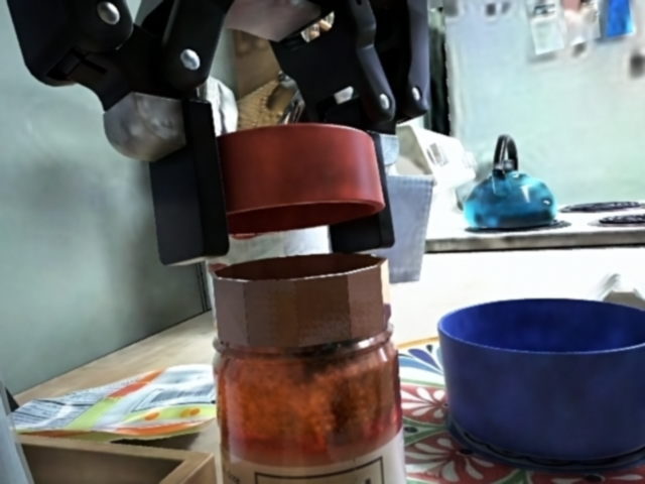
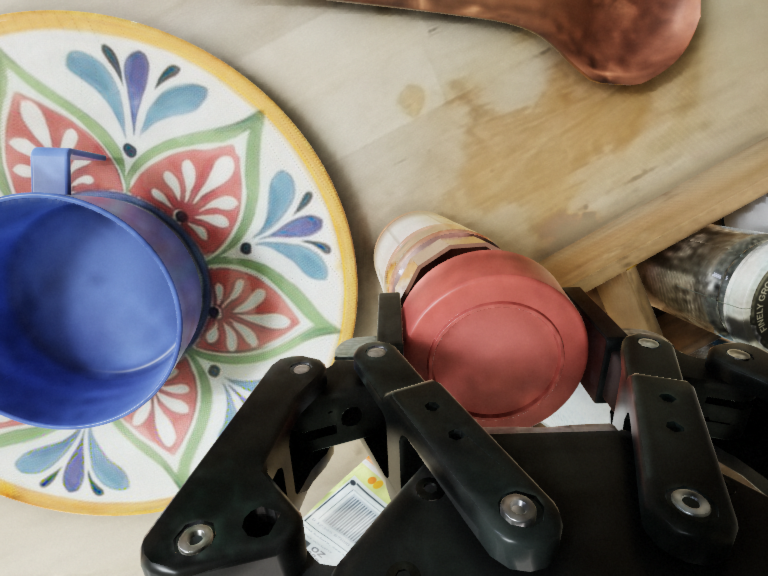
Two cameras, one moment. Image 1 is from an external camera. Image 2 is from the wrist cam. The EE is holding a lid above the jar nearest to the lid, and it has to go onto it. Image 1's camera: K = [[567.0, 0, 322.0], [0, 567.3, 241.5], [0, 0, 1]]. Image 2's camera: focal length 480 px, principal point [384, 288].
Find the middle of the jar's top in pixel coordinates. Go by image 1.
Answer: [298, 264]
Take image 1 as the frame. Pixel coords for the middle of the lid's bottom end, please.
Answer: [284, 220]
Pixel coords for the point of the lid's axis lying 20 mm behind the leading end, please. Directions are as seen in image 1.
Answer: [276, 150]
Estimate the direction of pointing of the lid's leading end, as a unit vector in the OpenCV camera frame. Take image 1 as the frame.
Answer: [0.12, 0.99, -0.09]
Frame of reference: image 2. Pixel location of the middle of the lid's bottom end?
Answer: [482, 331]
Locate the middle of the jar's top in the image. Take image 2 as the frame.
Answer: [469, 311]
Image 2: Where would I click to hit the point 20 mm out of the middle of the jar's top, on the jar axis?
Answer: [487, 329]
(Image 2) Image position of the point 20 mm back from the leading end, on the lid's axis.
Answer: [496, 363]
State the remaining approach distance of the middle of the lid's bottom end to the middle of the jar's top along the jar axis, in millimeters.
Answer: 13 mm
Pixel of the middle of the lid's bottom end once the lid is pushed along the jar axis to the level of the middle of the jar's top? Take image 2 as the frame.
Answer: [472, 319]
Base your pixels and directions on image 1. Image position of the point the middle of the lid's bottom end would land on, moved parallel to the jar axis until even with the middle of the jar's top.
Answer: [288, 264]
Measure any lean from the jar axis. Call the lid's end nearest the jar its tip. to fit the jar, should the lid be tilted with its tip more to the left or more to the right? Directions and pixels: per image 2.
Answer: left
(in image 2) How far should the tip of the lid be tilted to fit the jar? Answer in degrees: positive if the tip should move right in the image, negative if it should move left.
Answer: -6°
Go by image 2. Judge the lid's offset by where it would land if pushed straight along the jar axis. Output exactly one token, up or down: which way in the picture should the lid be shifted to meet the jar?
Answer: up
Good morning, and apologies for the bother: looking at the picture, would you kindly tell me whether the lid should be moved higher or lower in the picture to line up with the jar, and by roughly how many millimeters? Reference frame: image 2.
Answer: Higher, by 3 mm
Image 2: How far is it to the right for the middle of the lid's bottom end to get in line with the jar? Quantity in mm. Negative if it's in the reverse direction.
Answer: -1
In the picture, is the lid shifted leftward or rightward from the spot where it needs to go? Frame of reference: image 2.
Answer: It's shifted rightward.
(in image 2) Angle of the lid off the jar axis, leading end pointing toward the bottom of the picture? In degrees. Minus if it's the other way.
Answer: -10
